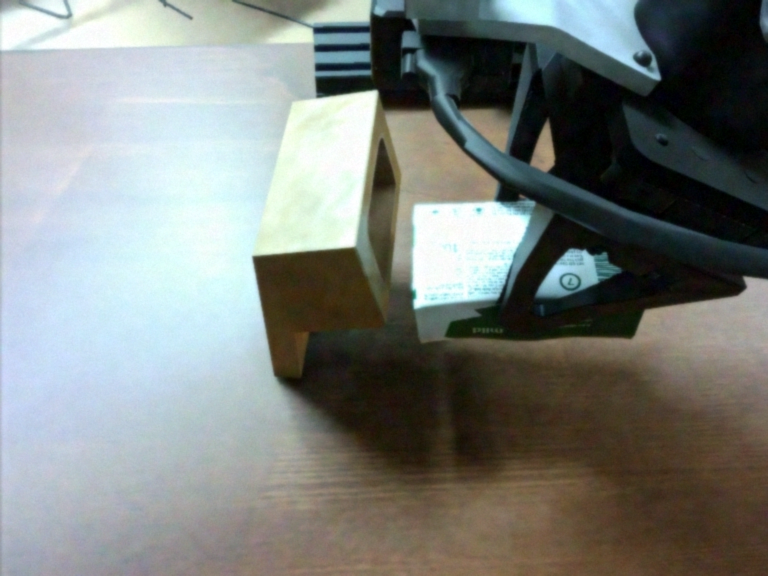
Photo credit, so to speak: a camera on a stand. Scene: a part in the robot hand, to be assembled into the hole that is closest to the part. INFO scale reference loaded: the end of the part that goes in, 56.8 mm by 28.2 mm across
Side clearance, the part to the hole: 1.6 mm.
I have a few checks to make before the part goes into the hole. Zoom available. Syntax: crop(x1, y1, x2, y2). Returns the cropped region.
crop(250, 130, 660, 540)
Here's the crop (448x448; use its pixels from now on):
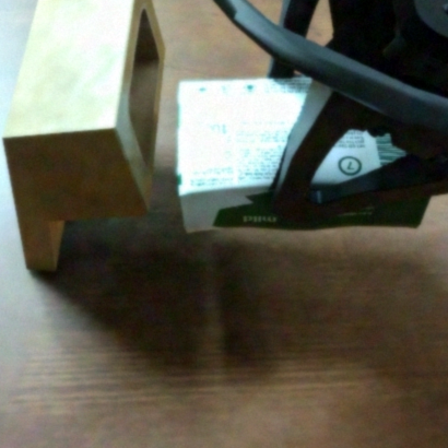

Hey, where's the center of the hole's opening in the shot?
(144, 81)

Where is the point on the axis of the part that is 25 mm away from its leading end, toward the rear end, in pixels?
(246, 150)

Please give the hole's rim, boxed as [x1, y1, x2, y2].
[129, 8, 159, 167]

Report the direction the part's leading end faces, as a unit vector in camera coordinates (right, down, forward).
[-1.00, 0.02, 0.08]

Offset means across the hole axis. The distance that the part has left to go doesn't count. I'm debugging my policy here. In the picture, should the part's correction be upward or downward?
Upward

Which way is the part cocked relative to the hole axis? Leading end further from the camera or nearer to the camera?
nearer

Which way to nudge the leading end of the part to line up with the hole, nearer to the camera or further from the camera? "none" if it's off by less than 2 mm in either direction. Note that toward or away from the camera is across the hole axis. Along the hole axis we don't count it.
none

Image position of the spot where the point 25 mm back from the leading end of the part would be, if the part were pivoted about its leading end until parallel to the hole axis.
(246, 146)

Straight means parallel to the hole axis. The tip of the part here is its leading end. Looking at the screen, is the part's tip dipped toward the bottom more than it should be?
No

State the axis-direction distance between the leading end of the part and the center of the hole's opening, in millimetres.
10.5

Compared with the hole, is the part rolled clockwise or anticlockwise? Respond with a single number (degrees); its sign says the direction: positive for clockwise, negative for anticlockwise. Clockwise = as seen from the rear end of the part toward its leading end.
1

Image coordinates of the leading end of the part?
(179, 151)

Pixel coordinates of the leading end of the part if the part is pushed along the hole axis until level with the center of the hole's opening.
(151, 154)
